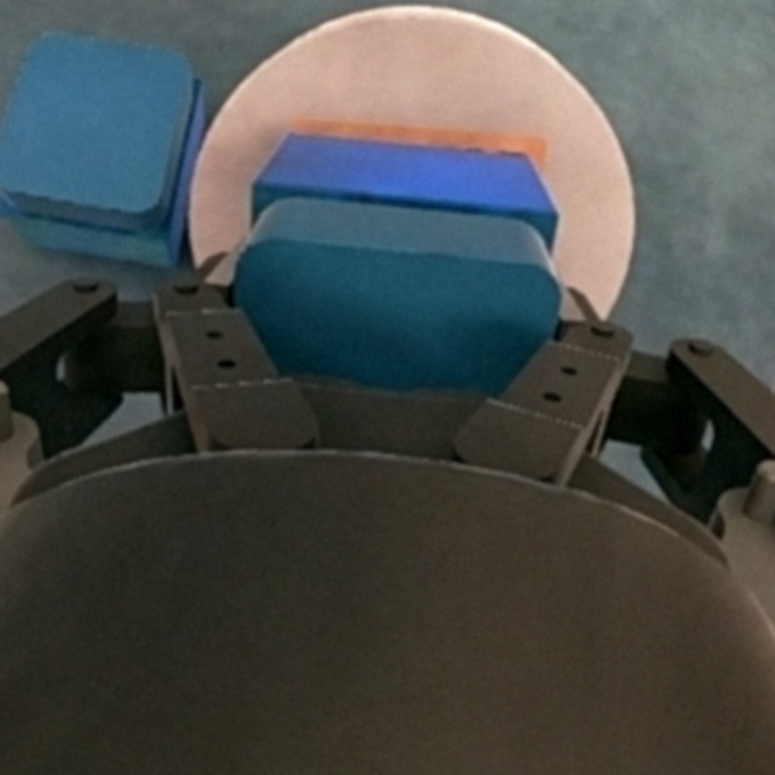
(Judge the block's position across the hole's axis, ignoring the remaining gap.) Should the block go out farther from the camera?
Yes
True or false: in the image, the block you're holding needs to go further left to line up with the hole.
False
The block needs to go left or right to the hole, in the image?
Right
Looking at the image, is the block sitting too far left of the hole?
Yes
